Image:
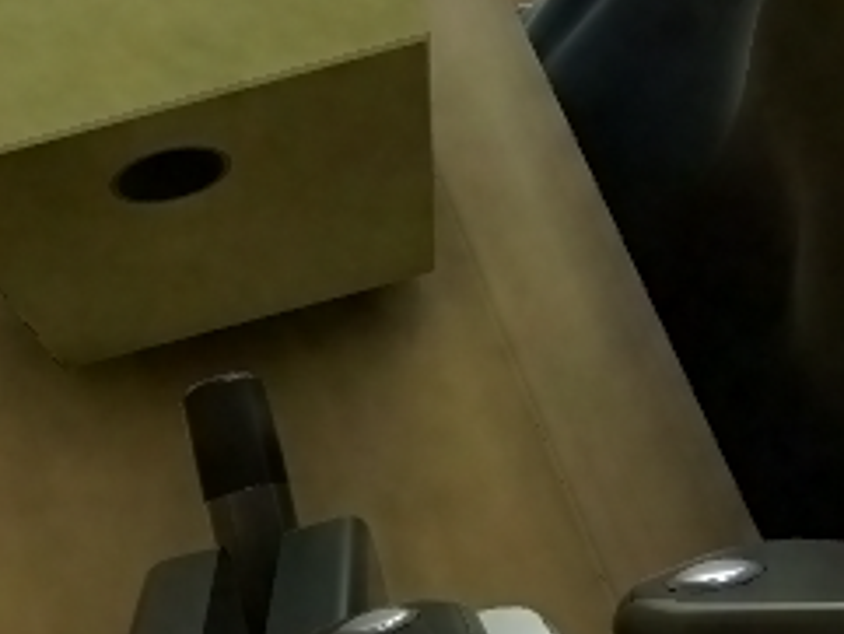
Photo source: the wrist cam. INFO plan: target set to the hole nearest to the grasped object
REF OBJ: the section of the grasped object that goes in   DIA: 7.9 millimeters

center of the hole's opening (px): (171, 175)
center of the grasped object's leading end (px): (220, 382)
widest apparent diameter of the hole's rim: 111 px
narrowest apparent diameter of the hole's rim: 47 px
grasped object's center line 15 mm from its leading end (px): (259, 546)
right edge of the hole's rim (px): (224, 163)
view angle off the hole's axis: 65°
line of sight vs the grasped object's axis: 79°
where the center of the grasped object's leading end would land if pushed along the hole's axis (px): (172, 177)
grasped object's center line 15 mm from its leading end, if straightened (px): (258, 544)
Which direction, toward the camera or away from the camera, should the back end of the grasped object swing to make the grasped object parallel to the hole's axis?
toward
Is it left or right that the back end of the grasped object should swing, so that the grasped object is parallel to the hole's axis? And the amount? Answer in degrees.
0°
